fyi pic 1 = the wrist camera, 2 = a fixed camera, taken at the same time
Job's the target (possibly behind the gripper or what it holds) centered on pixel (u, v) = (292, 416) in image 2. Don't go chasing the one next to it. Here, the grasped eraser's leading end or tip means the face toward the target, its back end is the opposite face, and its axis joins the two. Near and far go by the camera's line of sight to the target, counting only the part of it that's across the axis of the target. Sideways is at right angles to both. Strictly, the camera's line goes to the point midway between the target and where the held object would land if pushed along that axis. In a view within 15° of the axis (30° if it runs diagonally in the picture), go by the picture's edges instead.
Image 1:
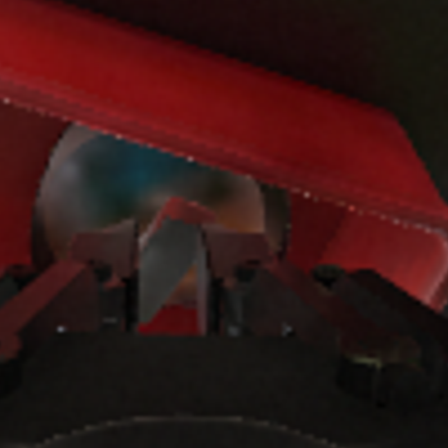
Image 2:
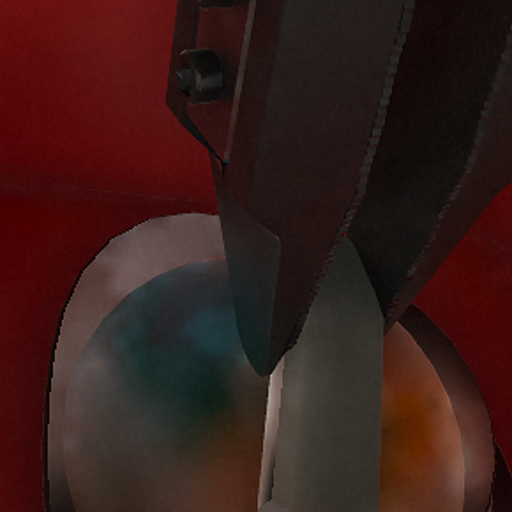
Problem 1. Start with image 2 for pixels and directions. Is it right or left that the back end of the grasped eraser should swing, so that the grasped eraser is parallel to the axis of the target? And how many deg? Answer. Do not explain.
6° left
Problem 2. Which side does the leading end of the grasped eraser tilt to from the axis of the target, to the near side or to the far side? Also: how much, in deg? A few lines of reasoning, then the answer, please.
If it were straight, the grasped eraser would be seen about 33° from end-on
It's seen about 28° from end-on
Its back end leans 33 - 28 = 5° to the near side, so its leading end points to the far side
Answer: 5° to the far side
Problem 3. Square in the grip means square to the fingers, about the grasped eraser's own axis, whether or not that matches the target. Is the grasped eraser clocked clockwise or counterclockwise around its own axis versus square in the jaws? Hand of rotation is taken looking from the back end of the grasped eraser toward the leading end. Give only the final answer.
clockwise
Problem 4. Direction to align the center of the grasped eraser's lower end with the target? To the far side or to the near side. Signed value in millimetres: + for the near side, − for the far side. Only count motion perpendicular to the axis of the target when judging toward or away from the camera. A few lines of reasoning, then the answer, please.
Image 2: leading end at (313, 388), target at (292, 416)
Image 1: leading end at (159, 249), target at (159, 228)
Let g be the gap along the axis, d the offset away from image 2's camera, and s the offset to the right in image 2
s ≈ 0.1 mm
In image 2 it looks 4.3 mm out along the axis: 0.51 g + 0.86 d = 4.3
In image 1 it looks 5.1 mm out along the axis: 0.56 g - 0.46 d + 0.69 s = 5.1
Solving: g = 8.8 mm, d = -0.2 mm
Answer: -0.2
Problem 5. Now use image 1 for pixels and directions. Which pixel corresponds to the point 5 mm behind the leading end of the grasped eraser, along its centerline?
(158, 264)
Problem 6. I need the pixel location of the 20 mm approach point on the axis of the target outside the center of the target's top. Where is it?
(159, 276)
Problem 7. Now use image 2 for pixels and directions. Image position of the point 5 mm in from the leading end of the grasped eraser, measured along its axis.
(327, 374)
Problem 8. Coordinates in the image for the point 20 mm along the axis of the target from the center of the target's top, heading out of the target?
(342, 342)
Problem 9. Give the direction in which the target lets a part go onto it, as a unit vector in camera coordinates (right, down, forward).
[-0.31, 0.64, 0.70]
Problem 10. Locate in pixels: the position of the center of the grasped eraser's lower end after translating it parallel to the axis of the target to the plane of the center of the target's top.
(292, 418)
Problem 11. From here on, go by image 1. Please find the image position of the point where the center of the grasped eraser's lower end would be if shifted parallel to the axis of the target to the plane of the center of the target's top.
(159, 229)
